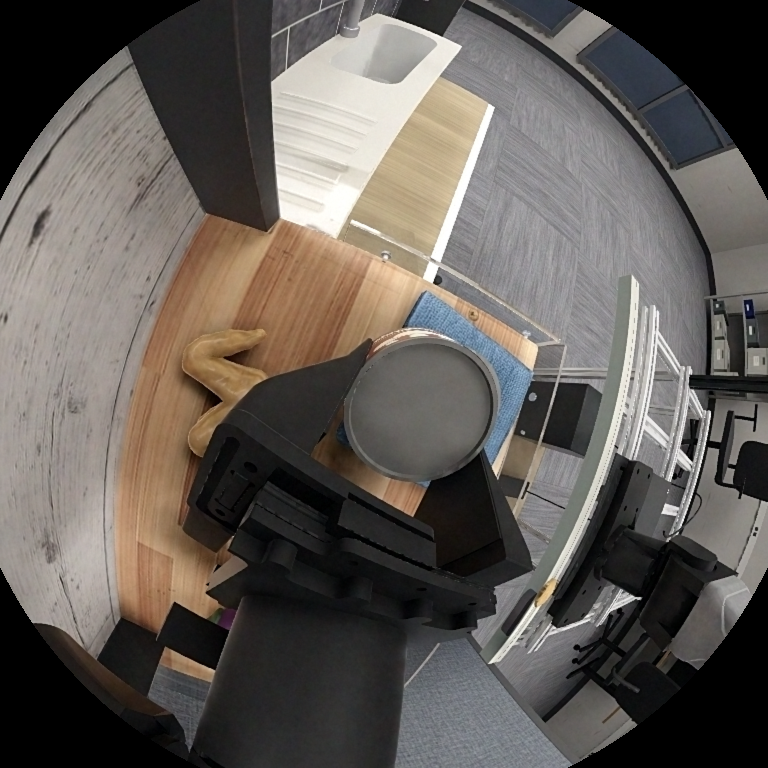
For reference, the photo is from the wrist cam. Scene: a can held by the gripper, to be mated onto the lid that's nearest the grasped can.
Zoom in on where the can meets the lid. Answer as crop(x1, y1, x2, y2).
crop(150, 180, 540, 570)
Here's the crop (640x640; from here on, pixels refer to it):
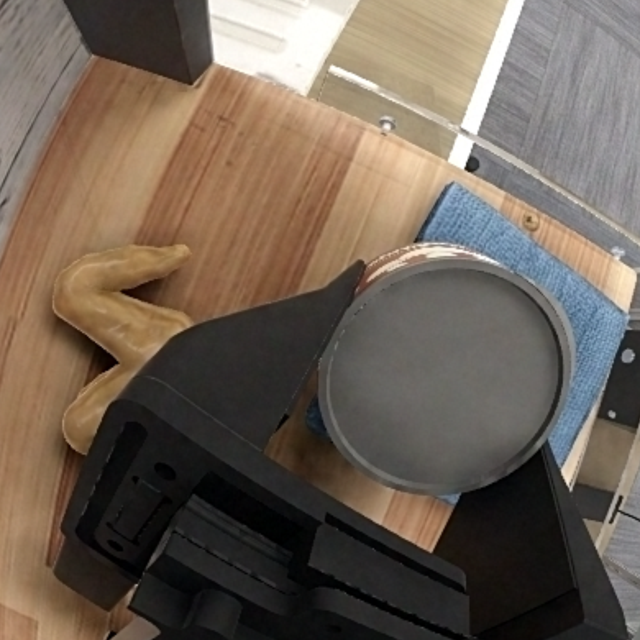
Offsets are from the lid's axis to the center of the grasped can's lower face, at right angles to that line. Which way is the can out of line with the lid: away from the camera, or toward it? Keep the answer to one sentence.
It is out of line toward the camera.
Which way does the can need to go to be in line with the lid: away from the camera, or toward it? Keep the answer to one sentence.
It needs to go away from the camera.
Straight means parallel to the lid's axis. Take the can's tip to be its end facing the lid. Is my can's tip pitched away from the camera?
Yes.
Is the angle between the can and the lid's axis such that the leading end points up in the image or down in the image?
up
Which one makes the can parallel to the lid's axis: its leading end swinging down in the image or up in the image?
down
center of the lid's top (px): (509, 361)
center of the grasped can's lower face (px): (431, 348)
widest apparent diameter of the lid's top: 174 px
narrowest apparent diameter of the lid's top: 148 px
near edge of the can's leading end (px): (326, 324)
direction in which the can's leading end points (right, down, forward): [-0.06, -0.31, 0.95]
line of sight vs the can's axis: 22°
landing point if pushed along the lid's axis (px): (417, 345)
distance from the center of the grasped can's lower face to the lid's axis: 35.5 mm
